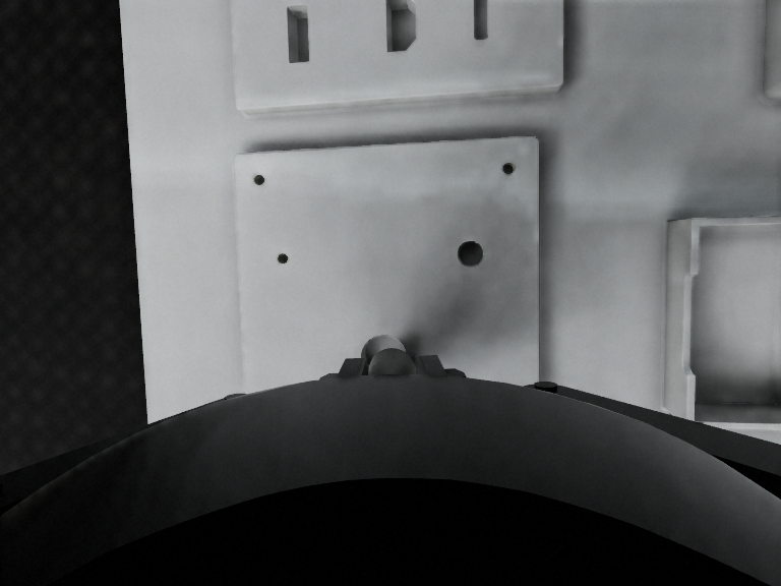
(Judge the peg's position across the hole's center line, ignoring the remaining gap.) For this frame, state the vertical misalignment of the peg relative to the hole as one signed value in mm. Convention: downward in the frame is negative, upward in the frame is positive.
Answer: -2.6 mm

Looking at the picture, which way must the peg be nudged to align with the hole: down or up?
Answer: Up

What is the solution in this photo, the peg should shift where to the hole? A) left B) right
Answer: A

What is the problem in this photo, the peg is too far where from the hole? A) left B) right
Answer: B

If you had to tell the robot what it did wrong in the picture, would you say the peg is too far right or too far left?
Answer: I'd say it's too far right.

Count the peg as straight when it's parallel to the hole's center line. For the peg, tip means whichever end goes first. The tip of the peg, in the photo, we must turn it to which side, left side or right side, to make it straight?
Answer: right

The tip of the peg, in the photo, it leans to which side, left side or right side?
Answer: left
